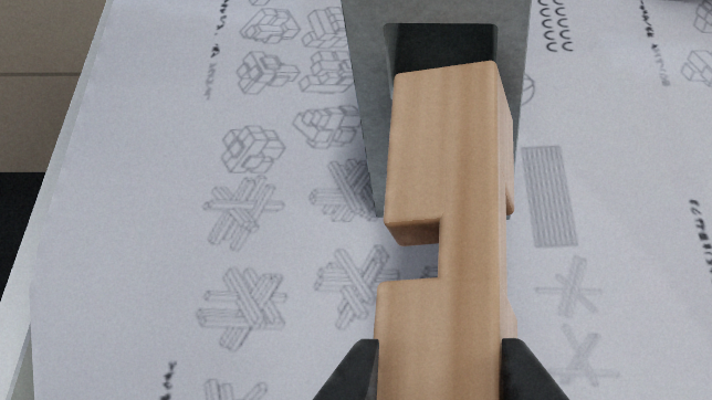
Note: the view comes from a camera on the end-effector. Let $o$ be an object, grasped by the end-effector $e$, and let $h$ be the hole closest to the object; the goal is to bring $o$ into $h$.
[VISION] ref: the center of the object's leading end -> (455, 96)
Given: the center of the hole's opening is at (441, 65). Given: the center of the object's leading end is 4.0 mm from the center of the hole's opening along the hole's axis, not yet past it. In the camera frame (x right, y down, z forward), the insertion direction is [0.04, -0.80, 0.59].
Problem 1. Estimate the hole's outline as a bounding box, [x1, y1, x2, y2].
[382, 22, 498, 102]

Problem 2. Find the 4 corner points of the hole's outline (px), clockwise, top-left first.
(382, 22), (498, 23), (494, 102), (390, 101)

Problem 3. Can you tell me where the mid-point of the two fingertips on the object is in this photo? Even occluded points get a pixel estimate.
(439, 371)

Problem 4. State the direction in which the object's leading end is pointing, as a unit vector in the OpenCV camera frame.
[0.04, -0.85, 0.52]

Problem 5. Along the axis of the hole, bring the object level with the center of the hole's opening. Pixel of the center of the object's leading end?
(456, 80)

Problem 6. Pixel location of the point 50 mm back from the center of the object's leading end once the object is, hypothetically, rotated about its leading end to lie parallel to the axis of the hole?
(447, 347)

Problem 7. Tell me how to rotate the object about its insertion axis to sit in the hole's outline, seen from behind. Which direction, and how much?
Clockwise, 13 degrees

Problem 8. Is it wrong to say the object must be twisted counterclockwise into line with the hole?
Yes

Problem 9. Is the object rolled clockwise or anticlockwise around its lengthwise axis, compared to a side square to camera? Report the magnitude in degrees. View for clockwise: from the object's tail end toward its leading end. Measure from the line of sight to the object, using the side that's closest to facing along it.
anticlockwise, 14 degrees

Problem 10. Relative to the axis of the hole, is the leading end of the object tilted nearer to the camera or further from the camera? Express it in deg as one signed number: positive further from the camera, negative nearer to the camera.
-5

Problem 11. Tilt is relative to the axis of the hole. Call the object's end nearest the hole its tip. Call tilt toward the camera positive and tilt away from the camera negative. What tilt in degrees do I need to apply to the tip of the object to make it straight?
-5°

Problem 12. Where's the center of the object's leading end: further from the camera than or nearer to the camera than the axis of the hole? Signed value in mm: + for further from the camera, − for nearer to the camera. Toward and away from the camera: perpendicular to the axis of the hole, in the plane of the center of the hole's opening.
+3.9

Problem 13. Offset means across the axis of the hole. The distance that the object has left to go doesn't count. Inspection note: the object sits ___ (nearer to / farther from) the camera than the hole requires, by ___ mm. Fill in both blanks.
Farther from, 3.9 mm

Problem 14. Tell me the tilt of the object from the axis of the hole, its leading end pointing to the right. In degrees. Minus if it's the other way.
0
